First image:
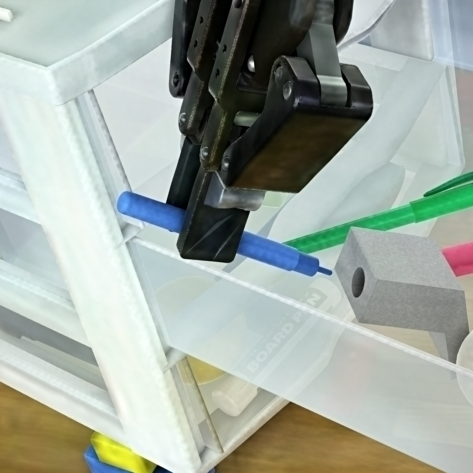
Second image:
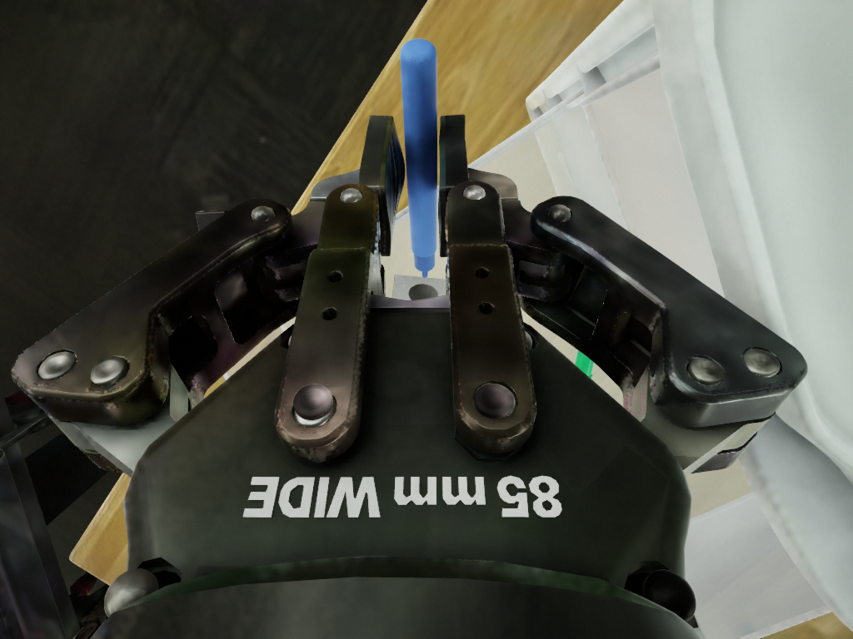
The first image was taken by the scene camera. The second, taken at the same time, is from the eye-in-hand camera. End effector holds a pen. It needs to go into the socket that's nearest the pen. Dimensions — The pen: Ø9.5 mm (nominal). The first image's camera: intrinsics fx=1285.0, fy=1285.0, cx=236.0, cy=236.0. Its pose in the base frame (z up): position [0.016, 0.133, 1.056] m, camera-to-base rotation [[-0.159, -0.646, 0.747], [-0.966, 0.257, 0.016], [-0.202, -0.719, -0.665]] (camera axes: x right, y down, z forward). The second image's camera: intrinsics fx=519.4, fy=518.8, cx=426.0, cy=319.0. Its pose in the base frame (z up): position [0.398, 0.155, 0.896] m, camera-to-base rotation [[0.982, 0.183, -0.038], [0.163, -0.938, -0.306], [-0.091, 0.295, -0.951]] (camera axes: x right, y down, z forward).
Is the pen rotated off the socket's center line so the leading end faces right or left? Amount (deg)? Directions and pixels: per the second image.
right, 5 deg

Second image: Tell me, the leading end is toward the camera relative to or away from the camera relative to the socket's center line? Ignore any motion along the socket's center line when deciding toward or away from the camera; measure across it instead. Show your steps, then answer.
The second image: leading end at (424,276), socket at (423,294)
The first image: leading end at (331,273), socket at (358,282)
Let g be the gap along the axis, d the offset away from the second image's camera, and s the offset to the right in the second image
s ≈ -0.3 mm
In the second image it looks 7.1 mm out along the axis: 0.71 g + 0.7 d = 7.1
In the first image it looks -2.2 mm across the axis (down is positive): 0.82 d - 0.58 s = -2.2
Solving: g = 12.9 mm, d = -2.9 mm
=> toward

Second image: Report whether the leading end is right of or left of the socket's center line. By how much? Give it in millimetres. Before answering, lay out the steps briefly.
Leading end at (424,276), socket at (423,294)
Gap along the axis ≈ 12.9 mm
Pushed straight in, it lands at (422,299)
Its miss has a component of 0.7 px left
Scale that way ≈ 2.38 px/mm
Offset = 0.7 / 2.38 = 0.3 mm
=> left, 0.3 mm

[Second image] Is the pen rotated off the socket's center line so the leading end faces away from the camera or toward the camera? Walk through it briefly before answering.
Leading end at (424,276)
50 mm back along its center line: (422,190)
If it were straight, that would be at (439,165)
The difference has a component of 22.0 px toward the camera
At about 1.72 px/mm, that's 22.0 / 1.72 = 12.8 mm
Its tail end leans asin(12.8 / 50) = 15° that way, so its leading end points away from the camera
=> away
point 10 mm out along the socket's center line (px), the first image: (335,279)
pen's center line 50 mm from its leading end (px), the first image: (230,238)
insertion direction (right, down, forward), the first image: [0.94, 0.13, 0.32]
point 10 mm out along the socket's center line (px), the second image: (425,277)
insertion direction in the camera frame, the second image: [-0.10, 0.67, 0.74]
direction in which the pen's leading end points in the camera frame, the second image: [0.01, 0.47, 0.88]
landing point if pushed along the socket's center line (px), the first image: (360,277)
